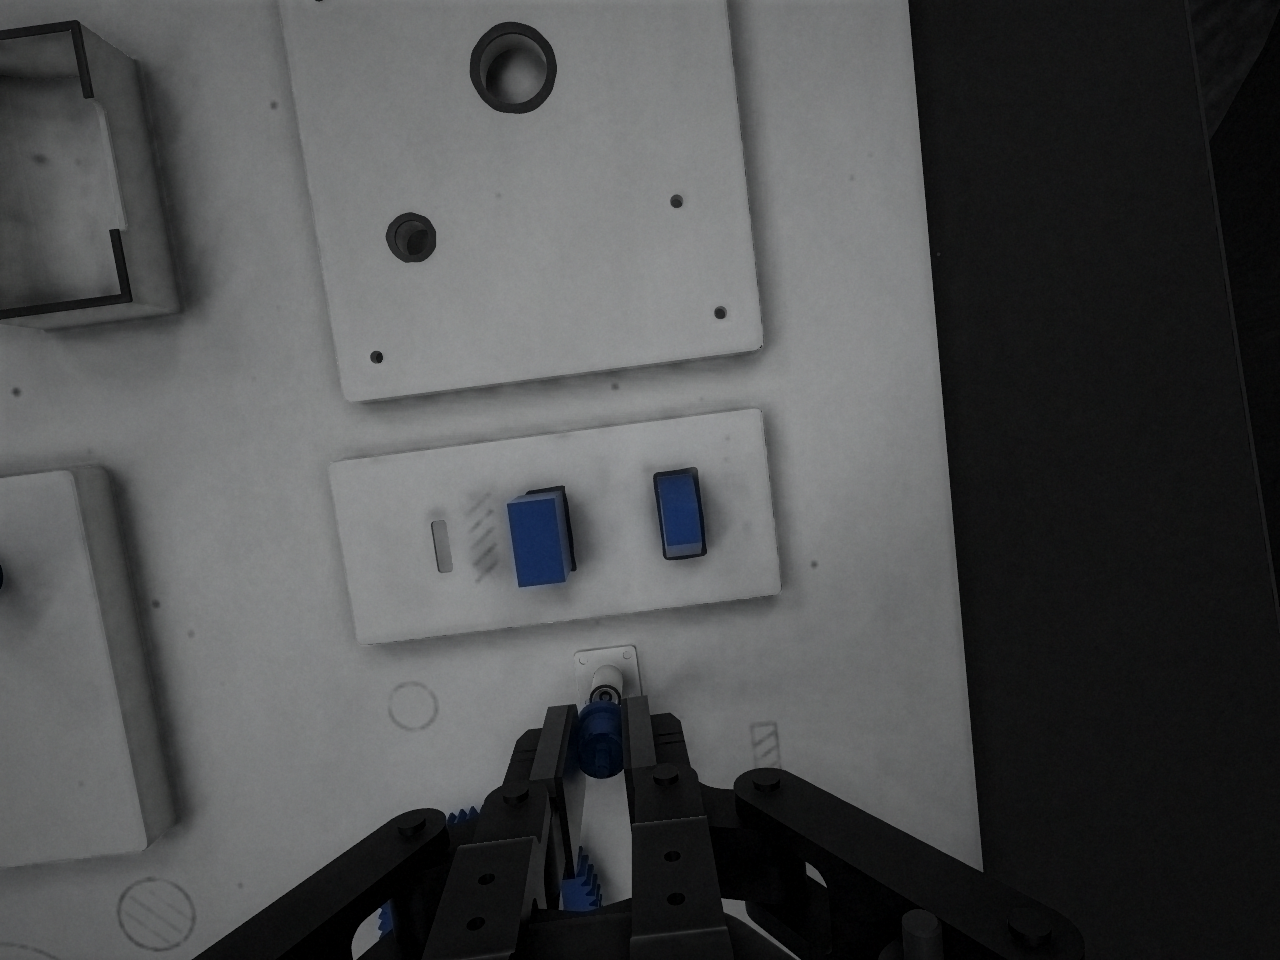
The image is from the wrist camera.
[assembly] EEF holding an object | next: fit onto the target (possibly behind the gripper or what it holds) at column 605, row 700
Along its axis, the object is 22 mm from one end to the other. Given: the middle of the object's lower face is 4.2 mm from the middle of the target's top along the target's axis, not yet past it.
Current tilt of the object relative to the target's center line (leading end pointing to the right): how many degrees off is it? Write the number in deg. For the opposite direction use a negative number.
-3

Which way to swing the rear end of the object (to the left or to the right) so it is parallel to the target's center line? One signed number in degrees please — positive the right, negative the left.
-3

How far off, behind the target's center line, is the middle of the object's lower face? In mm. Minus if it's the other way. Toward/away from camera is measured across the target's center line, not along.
4

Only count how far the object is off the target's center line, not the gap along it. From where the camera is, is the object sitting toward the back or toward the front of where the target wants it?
back

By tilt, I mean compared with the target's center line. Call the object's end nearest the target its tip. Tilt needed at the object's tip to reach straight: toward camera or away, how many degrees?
Away, 5°

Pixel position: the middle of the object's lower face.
(602, 724)

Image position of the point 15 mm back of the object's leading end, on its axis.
(602, 756)

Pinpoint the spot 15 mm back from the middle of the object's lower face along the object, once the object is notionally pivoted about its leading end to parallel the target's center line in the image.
(599, 751)

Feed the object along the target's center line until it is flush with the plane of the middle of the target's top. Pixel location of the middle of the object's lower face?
(603, 717)
